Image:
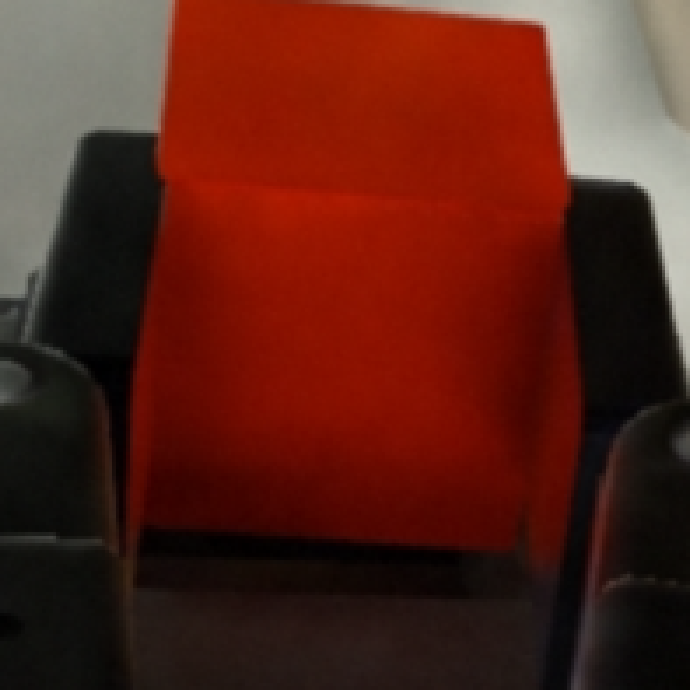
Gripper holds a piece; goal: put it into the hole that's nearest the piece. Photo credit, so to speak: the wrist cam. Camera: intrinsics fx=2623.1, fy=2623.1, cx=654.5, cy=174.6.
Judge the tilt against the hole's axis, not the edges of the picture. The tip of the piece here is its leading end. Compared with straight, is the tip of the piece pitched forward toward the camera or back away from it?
The tip is pitched back away from the camera.
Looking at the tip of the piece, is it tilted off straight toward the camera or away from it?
Away
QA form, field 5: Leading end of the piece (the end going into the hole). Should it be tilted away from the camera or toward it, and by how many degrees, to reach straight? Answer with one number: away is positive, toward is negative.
-17°
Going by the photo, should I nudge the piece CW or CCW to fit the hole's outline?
Nudge it 4° CCW.
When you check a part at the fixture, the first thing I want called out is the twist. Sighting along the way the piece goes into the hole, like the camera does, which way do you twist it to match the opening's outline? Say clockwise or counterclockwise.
counterclockwise
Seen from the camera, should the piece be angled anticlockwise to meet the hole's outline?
Yes
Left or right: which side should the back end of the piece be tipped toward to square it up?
Left
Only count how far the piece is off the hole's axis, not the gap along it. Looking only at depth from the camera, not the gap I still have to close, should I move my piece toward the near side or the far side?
Toward the far side.
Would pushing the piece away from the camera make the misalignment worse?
No
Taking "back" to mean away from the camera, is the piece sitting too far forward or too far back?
too far forward
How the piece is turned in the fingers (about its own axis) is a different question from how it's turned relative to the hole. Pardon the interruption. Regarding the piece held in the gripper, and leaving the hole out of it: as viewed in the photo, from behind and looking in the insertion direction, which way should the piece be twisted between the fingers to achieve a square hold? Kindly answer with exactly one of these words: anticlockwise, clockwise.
clockwise
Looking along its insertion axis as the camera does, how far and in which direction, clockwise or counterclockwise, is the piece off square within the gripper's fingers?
It's 2° counterclockwise off square in the fingers.
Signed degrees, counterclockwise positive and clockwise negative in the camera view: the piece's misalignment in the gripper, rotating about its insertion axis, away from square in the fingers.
2°
